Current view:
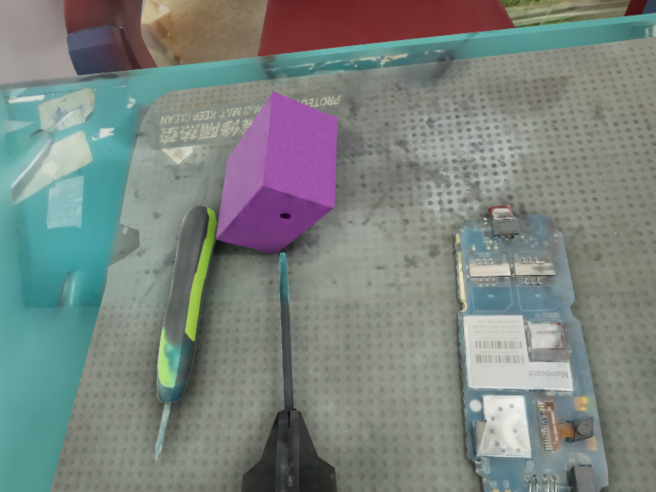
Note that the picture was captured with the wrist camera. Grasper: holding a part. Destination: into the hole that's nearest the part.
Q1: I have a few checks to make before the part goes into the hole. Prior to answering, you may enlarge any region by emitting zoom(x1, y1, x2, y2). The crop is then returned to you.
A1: zoom(180, 160, 350, 330)
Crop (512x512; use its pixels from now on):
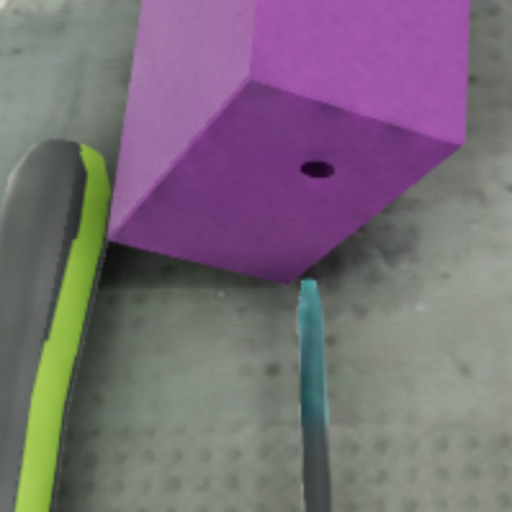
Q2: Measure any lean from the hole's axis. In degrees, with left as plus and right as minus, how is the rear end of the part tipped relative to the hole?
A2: -6.5°
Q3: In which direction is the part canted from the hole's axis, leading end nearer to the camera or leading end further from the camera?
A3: Nearer
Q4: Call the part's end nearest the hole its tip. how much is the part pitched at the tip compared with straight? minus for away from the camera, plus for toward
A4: +5.2°
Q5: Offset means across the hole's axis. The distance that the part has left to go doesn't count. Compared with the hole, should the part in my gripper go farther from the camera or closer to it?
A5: It should go closer to the camera.
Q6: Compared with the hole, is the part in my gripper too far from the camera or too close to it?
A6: It's too far from the camera.
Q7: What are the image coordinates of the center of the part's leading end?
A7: (308, 281)
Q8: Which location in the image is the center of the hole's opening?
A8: (317, 169)
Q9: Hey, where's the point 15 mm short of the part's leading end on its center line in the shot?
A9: (312, 386)
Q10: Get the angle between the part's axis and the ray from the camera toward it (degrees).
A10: 72.2
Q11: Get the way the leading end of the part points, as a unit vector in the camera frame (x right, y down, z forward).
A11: [-0.07, -0.95, 0.32]
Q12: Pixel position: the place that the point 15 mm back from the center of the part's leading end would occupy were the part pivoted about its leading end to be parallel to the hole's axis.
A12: (300, 383)
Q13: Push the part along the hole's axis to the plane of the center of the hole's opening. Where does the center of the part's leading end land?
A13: (315, 196)
